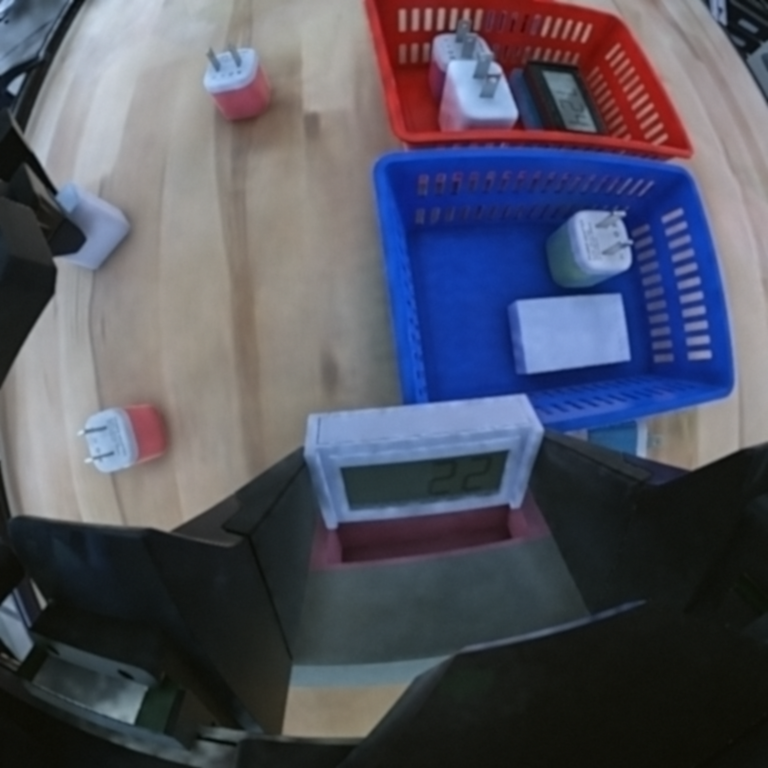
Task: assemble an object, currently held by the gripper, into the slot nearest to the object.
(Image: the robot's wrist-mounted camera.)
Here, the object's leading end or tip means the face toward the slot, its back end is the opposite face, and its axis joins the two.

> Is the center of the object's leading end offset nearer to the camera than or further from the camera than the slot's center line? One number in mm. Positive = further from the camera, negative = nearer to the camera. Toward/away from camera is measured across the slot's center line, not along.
3.0
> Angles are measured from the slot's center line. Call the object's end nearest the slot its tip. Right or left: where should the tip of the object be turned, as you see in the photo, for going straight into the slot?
right
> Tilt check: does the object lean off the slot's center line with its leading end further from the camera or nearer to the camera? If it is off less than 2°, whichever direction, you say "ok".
Further
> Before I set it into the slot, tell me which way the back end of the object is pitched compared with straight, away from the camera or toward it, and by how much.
Toward the camera by 5°
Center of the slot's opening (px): (426, 527)
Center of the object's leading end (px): (423, 501)
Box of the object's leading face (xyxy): [327, 471, 520, 529]
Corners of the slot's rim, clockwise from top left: (329, 515), (513, 489), (530, 535), (326, 564)
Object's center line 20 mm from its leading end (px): (423, 458)
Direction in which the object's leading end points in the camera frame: [0.06, 0.79, 0.60]
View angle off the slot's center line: 36°
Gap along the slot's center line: 9.8 mm
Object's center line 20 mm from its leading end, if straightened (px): (418, 454)
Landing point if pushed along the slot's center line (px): (424, 520)
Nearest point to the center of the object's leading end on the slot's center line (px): (424, 509)
